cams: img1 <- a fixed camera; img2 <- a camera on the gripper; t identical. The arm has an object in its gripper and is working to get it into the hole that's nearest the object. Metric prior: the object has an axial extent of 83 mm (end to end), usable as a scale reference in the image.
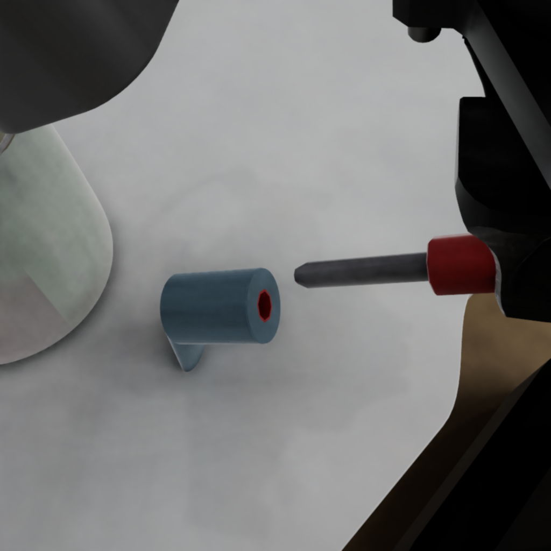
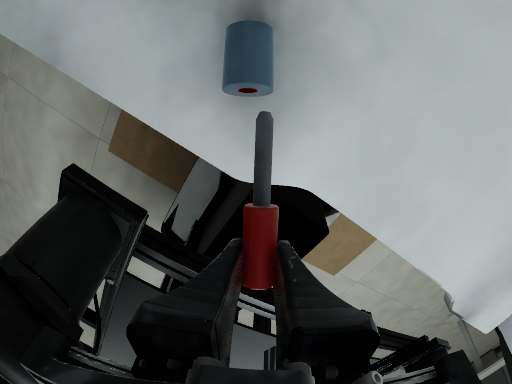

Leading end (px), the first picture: (296, 275)
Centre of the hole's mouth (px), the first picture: (264, 305)
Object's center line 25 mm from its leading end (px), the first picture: (371, 270)
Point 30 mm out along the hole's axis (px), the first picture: (352, 302)
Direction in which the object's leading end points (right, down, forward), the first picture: [-0.88, 0.07, 0.46]
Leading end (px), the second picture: (265, 112)
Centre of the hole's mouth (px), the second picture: (247, 90)
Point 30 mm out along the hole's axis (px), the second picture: (245, 151)
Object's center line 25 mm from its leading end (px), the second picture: (263, 165)
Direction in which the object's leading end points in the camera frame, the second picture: [0.04, -1.00, -0.09]
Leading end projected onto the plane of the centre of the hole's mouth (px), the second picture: (265, 88)
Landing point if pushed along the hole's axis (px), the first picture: (265, 277)
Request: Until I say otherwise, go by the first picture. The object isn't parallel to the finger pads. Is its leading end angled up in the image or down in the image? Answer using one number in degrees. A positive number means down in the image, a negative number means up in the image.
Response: 0.4
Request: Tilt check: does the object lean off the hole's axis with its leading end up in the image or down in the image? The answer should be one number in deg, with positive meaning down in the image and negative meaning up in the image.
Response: 0.8
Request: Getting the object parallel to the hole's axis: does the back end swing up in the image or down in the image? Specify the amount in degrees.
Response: 0.8° down
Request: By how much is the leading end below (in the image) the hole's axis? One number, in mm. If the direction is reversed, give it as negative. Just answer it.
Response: -9.3
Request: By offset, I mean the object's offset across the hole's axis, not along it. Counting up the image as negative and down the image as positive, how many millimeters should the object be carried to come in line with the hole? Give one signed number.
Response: +9.3 mm
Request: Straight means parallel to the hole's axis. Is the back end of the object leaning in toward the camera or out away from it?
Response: toward
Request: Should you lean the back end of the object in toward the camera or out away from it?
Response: away
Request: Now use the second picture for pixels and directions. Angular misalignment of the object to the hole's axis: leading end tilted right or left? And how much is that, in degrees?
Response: 0.7° right
